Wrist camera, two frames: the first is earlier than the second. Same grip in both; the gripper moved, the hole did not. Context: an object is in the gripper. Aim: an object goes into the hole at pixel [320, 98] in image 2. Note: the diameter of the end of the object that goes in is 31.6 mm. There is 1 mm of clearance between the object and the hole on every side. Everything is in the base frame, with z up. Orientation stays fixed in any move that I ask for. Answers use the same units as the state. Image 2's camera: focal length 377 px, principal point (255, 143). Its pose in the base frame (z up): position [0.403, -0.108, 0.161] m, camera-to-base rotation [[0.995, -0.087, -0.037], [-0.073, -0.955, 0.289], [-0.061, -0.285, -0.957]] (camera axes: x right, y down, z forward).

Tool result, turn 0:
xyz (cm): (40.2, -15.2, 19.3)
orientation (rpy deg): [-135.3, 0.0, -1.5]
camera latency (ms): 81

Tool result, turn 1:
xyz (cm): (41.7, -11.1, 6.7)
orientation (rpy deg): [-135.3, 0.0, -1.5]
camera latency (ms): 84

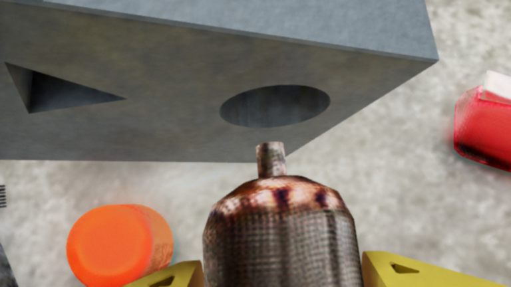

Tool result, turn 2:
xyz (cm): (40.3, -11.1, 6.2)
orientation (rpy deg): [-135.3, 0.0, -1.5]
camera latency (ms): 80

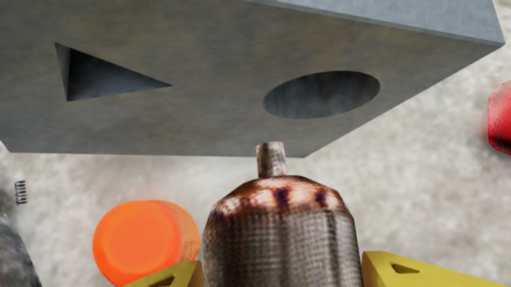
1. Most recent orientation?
[-135.3, 0.0, -1.5]

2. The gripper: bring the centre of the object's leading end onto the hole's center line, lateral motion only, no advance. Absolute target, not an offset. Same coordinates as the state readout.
(41.9, -11.1, 4.8)

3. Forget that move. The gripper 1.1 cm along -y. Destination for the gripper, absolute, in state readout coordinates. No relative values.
(40.3, -12.2, 6.2)
